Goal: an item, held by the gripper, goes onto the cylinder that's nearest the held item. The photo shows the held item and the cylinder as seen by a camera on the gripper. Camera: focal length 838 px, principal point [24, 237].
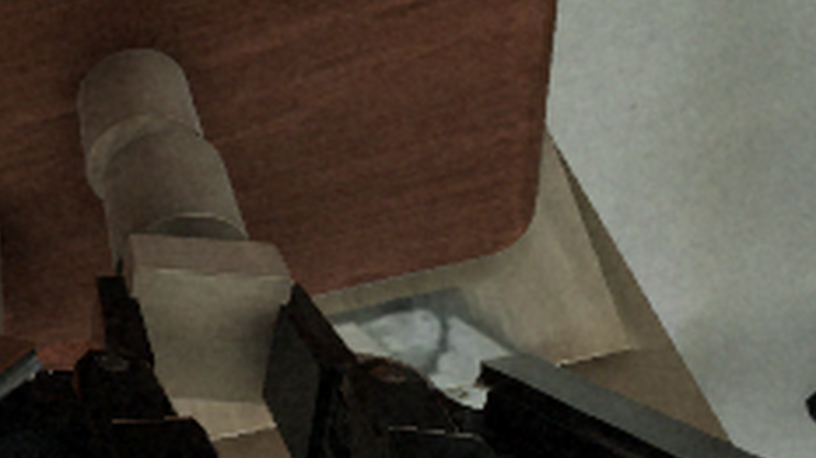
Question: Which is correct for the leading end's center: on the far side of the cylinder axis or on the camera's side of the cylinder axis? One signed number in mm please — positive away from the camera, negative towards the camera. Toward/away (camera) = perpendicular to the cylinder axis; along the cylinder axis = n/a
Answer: 2.4
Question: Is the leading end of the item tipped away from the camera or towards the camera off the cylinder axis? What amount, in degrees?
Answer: away, 15 deg
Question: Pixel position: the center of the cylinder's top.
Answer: [184, 267]
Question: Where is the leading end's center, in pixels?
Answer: [190, 299]
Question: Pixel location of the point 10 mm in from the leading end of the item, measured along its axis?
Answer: [198, 326]
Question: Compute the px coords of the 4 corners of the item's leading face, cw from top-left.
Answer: [127, 231], [277, 242], [249, 362], [111, 353]
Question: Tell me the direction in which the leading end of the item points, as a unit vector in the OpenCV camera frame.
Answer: [0.03, -0.46, 0.89]
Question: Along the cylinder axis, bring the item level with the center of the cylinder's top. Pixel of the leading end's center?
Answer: [184, 275]
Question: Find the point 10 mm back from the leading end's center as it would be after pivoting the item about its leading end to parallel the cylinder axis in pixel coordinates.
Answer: [199, 336]
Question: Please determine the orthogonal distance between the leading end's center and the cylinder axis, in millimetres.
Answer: 2.4 mm
